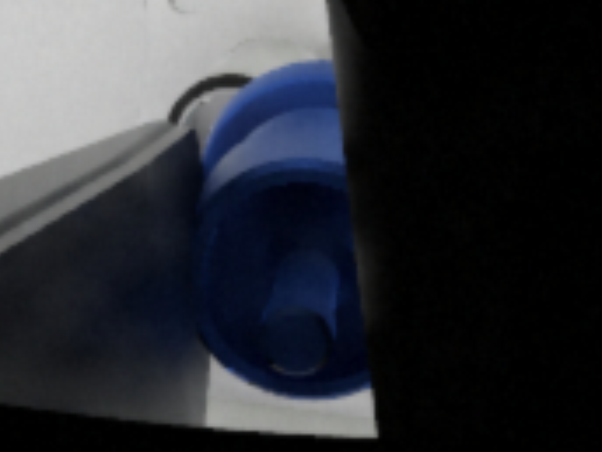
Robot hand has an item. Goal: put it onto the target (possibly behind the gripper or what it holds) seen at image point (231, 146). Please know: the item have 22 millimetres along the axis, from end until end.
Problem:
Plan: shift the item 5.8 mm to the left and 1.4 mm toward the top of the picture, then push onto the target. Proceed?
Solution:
Not yet. Swing the item's back end 3.8 degrees to the left and 9.1 degrees toward the top of the picture, pivoting on its leading end. Then make that move, and push it straight on.
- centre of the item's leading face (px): (326, 177)
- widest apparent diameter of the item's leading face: 251 px
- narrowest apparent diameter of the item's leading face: 235 px
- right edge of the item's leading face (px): (452, 178)
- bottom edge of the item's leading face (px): (327, 295)
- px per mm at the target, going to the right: 16.7
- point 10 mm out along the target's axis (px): (200, 181)
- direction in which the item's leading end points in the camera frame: [0.10, -0.17, 0.98]
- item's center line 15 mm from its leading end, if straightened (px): (287, 236)
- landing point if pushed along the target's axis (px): (329, 172)
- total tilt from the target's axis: 9.9 degrees
